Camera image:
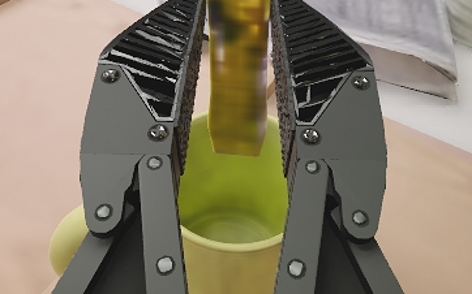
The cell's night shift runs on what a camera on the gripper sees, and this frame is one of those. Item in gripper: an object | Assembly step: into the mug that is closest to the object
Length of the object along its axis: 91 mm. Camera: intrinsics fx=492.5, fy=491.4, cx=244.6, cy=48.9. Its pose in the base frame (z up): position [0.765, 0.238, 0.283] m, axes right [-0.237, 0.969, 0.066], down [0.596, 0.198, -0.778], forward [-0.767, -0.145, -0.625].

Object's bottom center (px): [237, 149]
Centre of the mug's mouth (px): [236, 168]
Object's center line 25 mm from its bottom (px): [237, 109]
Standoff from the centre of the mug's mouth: 2.4 mm
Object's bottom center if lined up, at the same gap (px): [236, 165]
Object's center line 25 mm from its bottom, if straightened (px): [240, 112]
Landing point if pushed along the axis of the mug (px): [237, 153]
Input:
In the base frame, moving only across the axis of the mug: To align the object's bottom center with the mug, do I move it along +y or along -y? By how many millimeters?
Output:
1.8 mm +y
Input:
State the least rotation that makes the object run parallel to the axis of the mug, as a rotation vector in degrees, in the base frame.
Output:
[-4, 3, 0]
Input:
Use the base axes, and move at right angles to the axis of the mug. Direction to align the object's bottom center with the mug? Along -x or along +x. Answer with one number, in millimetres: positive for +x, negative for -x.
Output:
8.7
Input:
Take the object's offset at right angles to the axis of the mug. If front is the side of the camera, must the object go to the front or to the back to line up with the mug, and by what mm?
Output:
To the front, 8.9 mm.
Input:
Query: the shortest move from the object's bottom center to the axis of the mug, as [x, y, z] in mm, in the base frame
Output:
[8.7, 1.8, 0.0]
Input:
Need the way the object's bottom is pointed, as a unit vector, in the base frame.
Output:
[0.05, 0.07, -1.00]
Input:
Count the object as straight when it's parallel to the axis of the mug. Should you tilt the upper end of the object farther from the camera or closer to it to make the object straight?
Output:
closer
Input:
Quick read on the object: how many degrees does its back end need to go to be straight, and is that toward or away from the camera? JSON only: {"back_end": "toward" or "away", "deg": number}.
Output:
{"back_end": "toward", "deg": 3.7}
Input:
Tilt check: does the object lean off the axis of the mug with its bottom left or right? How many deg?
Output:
3.3° right
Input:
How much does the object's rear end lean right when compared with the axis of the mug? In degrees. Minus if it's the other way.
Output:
-3.3
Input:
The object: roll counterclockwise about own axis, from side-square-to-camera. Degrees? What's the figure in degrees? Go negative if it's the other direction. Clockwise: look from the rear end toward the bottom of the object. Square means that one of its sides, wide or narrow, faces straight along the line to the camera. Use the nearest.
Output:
-6.5
